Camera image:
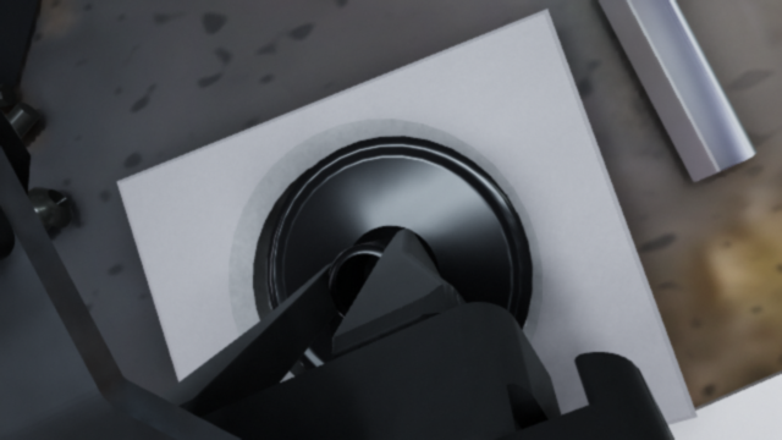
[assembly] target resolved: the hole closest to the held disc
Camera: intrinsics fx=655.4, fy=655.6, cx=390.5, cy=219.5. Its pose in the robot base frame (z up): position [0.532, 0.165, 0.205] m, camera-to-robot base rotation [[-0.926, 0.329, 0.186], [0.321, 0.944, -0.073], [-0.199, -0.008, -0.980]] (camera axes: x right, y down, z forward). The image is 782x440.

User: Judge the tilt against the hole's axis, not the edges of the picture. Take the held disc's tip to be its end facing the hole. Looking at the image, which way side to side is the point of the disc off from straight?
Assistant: Right
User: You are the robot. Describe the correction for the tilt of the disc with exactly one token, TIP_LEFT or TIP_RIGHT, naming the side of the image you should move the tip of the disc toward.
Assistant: TIP_LEFT
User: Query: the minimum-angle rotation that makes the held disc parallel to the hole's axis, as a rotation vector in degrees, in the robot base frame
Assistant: [1, -5, 0]
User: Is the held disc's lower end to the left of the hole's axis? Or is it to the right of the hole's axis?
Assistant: right
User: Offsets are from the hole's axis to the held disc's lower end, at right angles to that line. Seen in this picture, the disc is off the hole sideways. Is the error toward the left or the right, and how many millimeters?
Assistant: Toward the right, 6 mm
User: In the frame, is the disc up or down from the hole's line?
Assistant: It's up from the line in the frame.
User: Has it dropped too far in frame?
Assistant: No
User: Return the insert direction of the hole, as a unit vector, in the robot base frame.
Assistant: [0.00, 0.00, -1.00]
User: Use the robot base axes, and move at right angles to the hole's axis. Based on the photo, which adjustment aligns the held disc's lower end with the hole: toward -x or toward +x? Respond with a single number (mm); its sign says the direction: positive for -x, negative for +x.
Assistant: -6
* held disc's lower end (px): (395,272)
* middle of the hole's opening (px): (378,279)
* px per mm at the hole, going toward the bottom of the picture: 3.5
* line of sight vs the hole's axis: 13°
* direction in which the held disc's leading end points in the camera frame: [0.27, -0.04, 0.96]
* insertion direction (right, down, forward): [0.20, 0.01, 0.98]
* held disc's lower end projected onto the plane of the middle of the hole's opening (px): (397,272)
